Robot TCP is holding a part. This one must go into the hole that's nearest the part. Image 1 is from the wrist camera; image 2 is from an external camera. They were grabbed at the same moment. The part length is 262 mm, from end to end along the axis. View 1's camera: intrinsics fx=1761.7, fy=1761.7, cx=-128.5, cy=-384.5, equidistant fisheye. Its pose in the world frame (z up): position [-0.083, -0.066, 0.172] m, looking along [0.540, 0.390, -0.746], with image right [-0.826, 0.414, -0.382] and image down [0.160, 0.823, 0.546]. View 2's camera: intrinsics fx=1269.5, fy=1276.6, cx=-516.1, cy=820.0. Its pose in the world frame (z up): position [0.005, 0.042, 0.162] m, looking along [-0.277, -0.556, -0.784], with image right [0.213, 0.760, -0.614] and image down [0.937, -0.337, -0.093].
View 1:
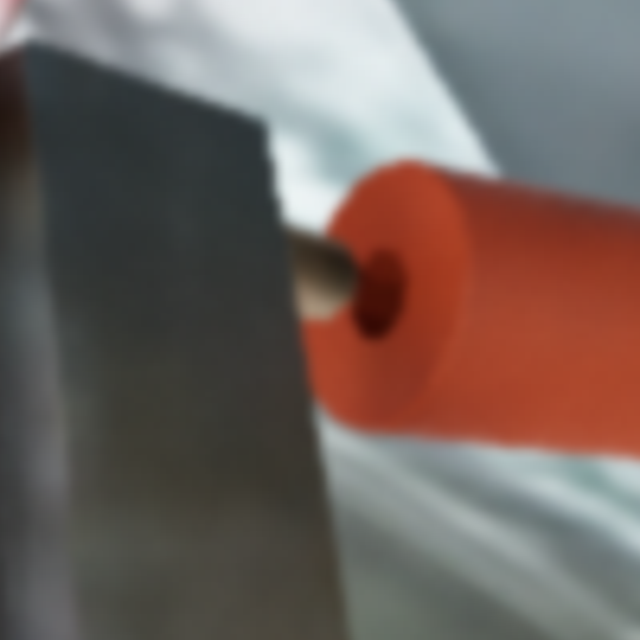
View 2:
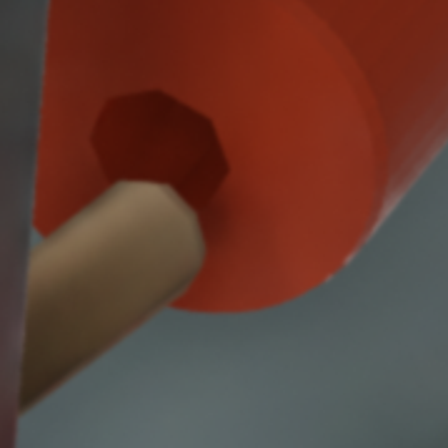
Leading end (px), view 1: (334, 284)
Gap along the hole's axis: 2.4 mm
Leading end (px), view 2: (171, 222)
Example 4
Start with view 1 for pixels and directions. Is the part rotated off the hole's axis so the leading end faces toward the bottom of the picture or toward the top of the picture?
Down
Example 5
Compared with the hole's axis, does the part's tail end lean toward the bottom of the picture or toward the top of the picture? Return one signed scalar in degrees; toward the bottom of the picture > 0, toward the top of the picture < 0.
-6.7
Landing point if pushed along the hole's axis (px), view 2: (200, 187)
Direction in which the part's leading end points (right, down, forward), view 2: [0.79, -0.60, -0.11]
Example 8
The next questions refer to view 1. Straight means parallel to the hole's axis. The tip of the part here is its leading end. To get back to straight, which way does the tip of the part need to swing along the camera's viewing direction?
Toward the camera
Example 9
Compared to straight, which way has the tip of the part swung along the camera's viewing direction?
Away from the camera
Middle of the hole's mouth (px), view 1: (378, 293)
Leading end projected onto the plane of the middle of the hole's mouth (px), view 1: (359, 288)
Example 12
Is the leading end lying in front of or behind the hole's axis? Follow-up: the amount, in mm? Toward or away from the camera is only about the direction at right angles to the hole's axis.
2.9 mm behind
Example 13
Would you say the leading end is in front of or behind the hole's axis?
Behind
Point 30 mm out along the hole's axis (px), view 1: (39, 227)
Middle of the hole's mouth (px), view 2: (157, 153)
